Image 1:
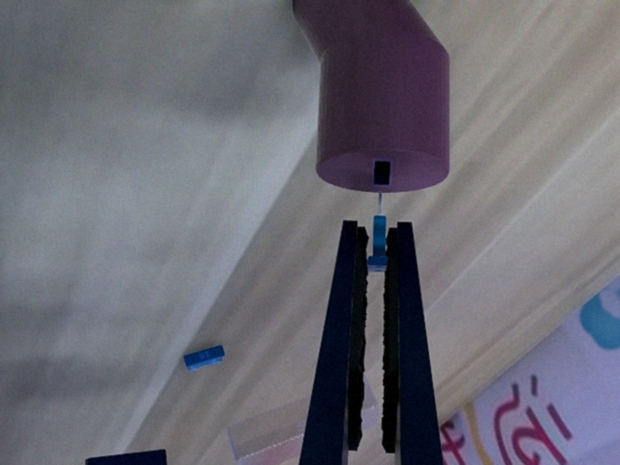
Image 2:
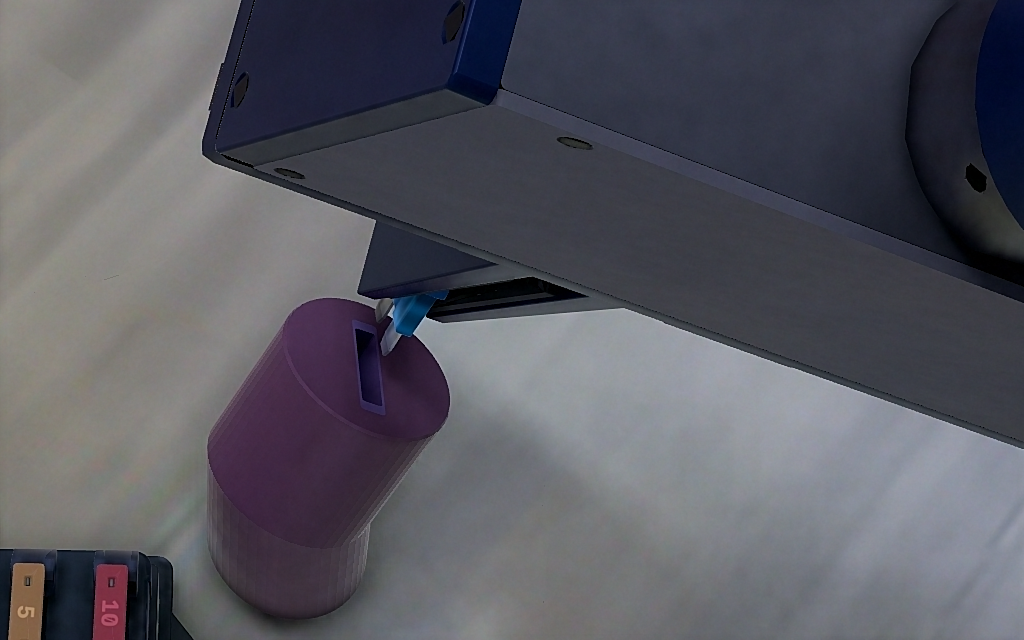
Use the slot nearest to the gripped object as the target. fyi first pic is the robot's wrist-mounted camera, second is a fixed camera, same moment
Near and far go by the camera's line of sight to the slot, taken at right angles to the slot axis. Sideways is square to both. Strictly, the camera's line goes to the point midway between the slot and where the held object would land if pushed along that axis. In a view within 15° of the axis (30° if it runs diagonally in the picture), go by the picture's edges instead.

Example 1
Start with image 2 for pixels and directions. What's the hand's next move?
Swing the gripped object's rear end 3° right and 5° closer to the camera, pivoting on its leading end. Shift the gripped object 1.8 mm right and 4.2 mm closer to the camera. Then guide it straight in.

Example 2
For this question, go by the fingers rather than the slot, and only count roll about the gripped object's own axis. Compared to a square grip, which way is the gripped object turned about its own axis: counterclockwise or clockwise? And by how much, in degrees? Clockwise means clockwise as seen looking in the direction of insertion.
0°
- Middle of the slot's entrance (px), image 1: (381, 173)
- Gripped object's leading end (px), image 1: (380, 195)
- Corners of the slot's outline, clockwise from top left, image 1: (373, 161), (390, 161), (389, 184), (373, 184)
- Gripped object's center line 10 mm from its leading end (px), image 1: (379, 234)
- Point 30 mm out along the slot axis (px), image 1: (379, 291)
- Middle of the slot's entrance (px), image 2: (368, 366)
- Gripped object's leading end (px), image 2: (379, 333)
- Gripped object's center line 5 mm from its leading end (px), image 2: (393, 312)
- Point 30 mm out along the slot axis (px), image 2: (450, 251)
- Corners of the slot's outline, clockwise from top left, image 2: (354, 327), (374, 334), (382, 406), (362, 400)
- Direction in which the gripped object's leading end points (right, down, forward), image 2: [-0.48, 0.73, 0.49]
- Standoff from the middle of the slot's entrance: 4.4 mm
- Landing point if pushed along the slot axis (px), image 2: (368, 349)
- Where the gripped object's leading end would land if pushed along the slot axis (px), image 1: (380, 179)
